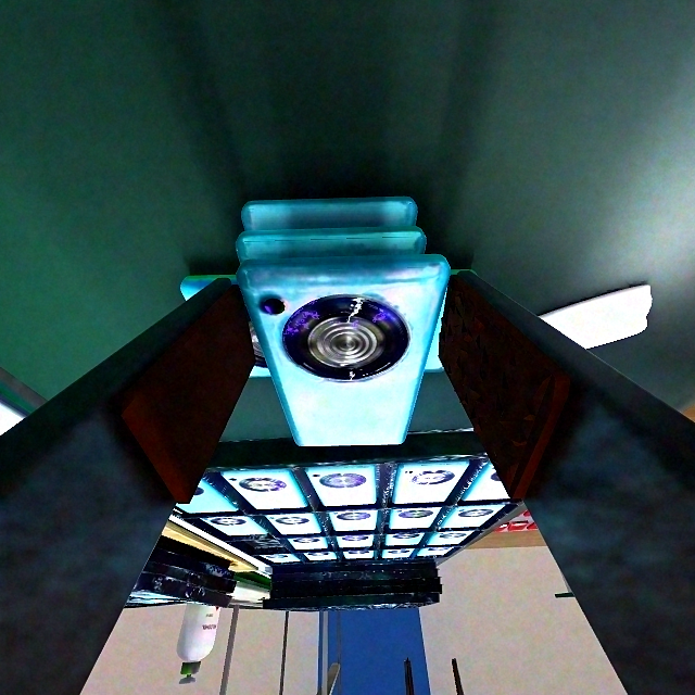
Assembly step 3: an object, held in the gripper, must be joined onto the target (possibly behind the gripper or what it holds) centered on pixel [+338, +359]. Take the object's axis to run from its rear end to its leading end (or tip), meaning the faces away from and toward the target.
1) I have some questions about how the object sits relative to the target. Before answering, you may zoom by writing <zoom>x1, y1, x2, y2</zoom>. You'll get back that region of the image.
<zoom>210, 100, 610, 500</zoom>
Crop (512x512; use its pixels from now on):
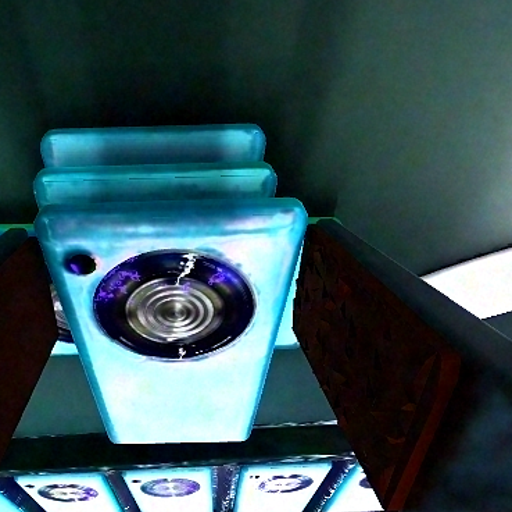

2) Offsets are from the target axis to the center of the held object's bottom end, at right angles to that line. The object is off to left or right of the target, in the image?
Right

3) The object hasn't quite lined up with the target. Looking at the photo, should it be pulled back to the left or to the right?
It should be pulled back to the left.

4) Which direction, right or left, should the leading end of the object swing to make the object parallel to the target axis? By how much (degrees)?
1° left

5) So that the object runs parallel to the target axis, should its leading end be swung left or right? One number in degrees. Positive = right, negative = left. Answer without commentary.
-1

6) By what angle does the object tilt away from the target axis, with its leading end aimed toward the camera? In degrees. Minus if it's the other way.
0

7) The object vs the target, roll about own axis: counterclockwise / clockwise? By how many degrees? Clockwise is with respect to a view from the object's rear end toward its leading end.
0°

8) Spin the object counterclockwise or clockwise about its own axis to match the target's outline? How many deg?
0°
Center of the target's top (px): (164, 333)
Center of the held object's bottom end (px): (176, 351)
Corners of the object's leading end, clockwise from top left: (33, 201), (306, 193), (247, 427), (111, 430)
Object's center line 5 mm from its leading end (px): (176, 365)
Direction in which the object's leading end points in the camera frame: [-0.01, -0.75, 0.66]
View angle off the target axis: 51°
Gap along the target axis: 7.5 mm
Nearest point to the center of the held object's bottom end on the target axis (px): (164, 352)
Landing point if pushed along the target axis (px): (175, 332)
